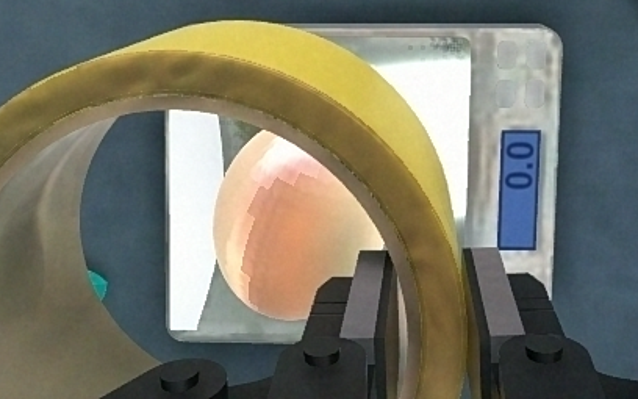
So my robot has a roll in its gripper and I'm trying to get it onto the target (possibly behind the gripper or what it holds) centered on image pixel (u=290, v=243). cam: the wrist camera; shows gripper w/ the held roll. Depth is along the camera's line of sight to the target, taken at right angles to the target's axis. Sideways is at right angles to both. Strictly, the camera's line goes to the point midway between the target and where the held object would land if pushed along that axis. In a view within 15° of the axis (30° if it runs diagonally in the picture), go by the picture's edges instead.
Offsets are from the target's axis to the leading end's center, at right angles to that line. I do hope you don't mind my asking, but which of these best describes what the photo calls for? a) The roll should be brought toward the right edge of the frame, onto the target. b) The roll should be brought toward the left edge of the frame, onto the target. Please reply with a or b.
a

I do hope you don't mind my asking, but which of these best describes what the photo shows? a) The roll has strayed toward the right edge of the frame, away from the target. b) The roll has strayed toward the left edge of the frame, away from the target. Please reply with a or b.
b

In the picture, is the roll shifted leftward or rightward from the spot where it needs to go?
It's shifted leftward.

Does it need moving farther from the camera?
Yes.
